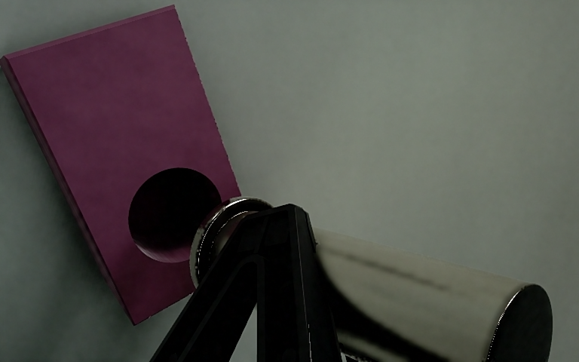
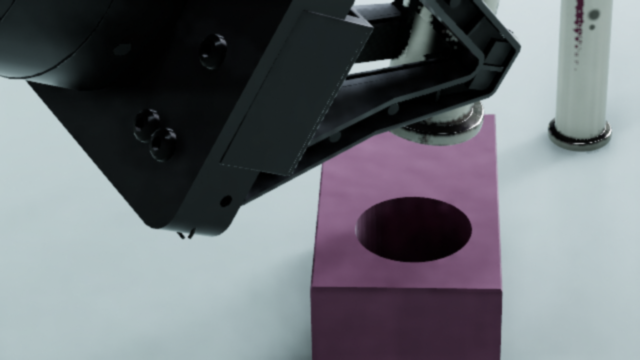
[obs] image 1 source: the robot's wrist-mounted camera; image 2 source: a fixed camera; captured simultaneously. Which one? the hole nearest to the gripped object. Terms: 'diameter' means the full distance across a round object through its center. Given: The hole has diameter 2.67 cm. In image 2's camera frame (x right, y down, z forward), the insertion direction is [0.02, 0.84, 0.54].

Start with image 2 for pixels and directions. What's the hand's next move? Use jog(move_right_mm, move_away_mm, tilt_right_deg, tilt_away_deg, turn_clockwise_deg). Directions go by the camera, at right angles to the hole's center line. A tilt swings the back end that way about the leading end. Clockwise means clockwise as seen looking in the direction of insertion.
jog(-2.4, 2.5, -11, 2, 0)
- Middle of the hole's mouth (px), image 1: (177, 215)
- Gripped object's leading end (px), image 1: (237, 251)
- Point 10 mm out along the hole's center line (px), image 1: (190, 224)
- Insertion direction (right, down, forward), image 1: [-0.51, -0.16, 0.85]
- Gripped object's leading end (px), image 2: (424, 113)
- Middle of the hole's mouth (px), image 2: (413, 228)
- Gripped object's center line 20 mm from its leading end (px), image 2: (443, 36)
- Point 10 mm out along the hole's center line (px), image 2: (413, 192)
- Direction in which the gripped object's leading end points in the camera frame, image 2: [-0.16, 0.80, 0.57]
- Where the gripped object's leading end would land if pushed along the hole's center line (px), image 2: (424, 235)
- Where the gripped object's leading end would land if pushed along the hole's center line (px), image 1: (188, 219)
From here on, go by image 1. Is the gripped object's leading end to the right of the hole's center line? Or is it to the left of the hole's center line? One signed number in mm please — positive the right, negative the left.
+3.1
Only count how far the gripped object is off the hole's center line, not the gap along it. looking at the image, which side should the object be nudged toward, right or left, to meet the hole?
left
